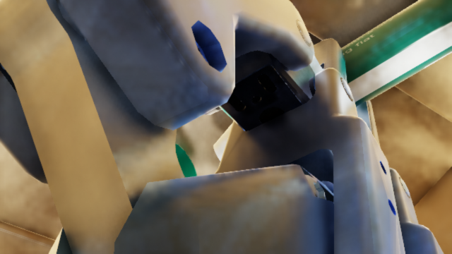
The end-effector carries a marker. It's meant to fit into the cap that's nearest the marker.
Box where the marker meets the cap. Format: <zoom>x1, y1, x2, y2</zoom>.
<zoom>130, 130, 230, 230</zoom>
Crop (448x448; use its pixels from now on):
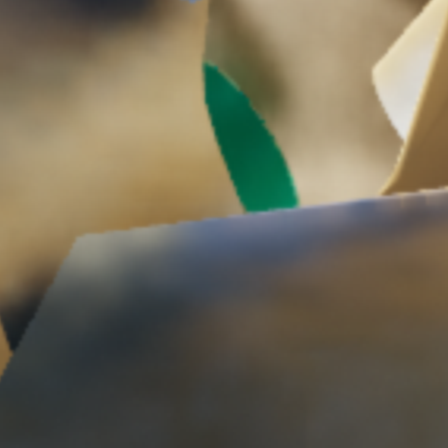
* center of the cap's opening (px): [238, 143]
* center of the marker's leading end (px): [404, 113]
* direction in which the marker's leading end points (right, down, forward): [-0.83, 0.51, 0.22]
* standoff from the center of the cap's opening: 11.4 mm

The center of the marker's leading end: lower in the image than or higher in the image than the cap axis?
lower

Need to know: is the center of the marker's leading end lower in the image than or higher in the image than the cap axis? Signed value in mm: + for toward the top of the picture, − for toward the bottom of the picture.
-4.6

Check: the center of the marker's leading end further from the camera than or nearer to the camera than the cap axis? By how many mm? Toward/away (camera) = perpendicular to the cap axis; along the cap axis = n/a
1.8 mm further
